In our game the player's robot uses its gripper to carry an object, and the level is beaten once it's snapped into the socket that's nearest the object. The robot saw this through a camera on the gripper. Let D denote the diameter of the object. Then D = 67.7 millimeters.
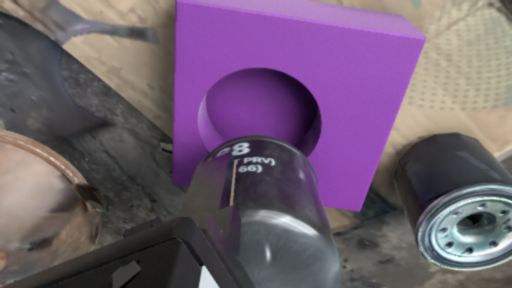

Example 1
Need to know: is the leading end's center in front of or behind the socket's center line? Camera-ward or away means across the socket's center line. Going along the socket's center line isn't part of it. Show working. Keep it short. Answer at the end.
Leading end at x=255, y=190, socket at x=259, y=126
Gap along the axis ≈ 24.2 mm
Pushed straight in, it lands at x=257, y=165
Its miss has a component of 38.4 px away from the viewer
Scale that way ≈ 1.45 px/mm
Offset = 38.4 / 1.45 = 26.5 mm
=> behind
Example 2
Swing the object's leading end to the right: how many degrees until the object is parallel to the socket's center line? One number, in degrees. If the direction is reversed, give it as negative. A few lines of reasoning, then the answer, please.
Leading end at x=255, y=190
50 mm back along its center line: x=256, y=252
If it were straight, that would be at x=248, y=264
The difference has a component of 6.8 px to the right
At about 2.34 px/mm, that's 6.8 / 2.34 = 2.9 mm
Its tail end leans asin(2.9 / 50) = 3° that way, so its leading end points to the left
=> 3
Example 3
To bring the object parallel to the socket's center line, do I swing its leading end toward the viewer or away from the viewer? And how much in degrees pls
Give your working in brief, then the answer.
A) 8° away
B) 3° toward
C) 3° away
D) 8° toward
If it were straight, the object would be seen about 39° from end-on
It's seen about 31° from end-on
Its tail end leans 39 - 31 = 8° toward the viewer, so its leading end points away from the viewer
=> D
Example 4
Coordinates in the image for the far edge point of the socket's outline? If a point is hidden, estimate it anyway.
x=254, y=175
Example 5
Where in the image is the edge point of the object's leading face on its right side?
x=316, y=195
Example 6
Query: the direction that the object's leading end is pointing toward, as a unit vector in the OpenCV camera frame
[-0.01, -0.41, 0.91]
